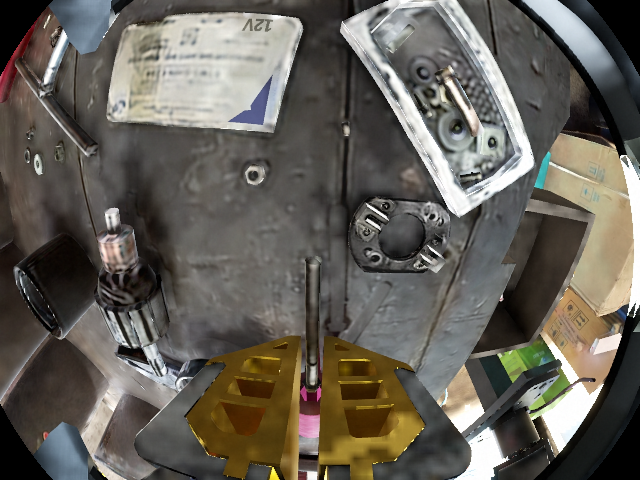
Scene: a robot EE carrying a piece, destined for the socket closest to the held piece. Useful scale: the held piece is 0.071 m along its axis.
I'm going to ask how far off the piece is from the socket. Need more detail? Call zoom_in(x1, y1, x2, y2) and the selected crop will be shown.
zoom_in(260, 330, 360, 430)
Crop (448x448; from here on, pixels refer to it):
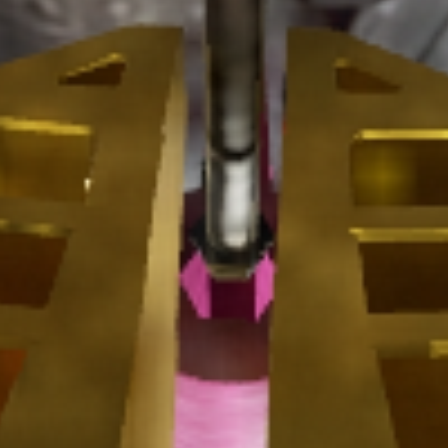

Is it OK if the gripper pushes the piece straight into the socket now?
Yes. It's lined up and straight, so guide it straight in.
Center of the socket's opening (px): (230, 279)
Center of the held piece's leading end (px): (231, 254)
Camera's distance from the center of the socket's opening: 12.6 cm
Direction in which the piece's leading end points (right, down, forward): [-0.03, 0.89, 0.45]
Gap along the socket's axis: 5.1 mm
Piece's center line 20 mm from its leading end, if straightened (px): (233, 149)
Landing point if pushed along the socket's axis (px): (231, 276)
